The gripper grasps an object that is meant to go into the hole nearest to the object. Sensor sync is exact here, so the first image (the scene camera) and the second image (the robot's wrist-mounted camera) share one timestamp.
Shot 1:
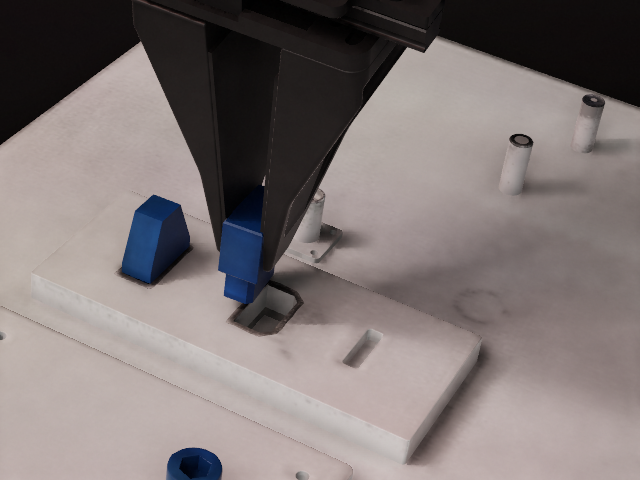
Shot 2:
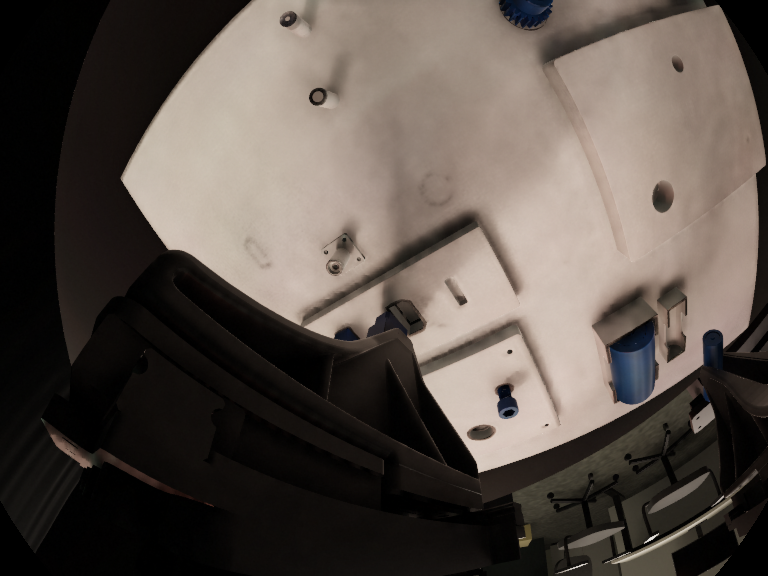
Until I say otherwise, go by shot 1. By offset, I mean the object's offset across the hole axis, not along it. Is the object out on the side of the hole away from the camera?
Yes
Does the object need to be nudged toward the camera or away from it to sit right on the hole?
Toward it
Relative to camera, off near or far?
Far
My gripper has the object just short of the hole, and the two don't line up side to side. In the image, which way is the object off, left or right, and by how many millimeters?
Left, 5.9 mm
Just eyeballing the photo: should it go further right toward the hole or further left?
It should go further right.
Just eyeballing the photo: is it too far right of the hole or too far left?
It's too far left.
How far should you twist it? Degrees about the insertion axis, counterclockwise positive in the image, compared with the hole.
-5
